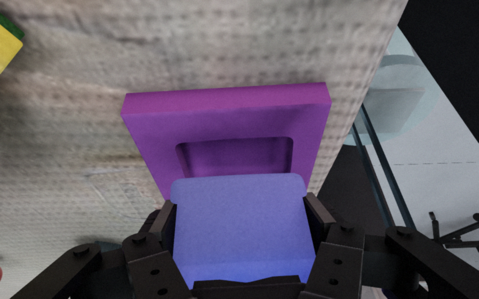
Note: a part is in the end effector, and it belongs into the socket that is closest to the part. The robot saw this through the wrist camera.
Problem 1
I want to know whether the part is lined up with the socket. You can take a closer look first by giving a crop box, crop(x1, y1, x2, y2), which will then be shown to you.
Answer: crop(120, 69, 350, 299)
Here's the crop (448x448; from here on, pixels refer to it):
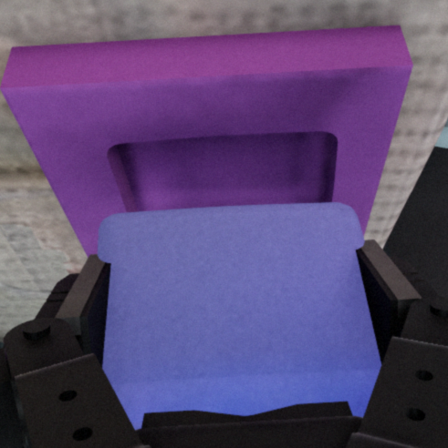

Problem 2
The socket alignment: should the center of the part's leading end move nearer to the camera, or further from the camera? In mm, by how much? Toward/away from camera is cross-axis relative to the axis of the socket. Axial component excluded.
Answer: 5 mm further

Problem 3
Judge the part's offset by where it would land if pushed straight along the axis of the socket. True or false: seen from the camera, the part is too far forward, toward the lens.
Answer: True

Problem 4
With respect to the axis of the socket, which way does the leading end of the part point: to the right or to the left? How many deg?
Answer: 1° left

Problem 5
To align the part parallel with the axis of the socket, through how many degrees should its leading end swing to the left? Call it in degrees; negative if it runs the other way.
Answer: -1

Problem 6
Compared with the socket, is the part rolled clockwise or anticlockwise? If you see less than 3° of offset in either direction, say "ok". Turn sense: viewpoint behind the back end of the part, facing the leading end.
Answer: ok

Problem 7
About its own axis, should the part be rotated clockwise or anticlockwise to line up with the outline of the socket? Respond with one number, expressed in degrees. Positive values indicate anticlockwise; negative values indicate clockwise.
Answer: 2

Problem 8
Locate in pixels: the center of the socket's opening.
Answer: (228,201)

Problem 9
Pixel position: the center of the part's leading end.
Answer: (231,262)

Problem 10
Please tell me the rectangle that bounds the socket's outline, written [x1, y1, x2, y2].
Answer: [101, 128, 345, 255]

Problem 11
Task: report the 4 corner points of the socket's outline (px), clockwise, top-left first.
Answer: (101,142), (345,128), (323,245), (142,255)

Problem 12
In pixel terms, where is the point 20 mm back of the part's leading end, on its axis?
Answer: (234,323)

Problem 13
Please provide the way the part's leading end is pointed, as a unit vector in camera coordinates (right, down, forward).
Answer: [-0.05, -0.79, 0.61]

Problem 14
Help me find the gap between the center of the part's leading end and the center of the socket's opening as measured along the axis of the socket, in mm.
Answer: 26

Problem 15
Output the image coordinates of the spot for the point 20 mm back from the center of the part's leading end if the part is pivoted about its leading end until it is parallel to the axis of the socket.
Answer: (233,323)

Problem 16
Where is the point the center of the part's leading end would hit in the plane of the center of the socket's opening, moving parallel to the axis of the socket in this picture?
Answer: (228,193)
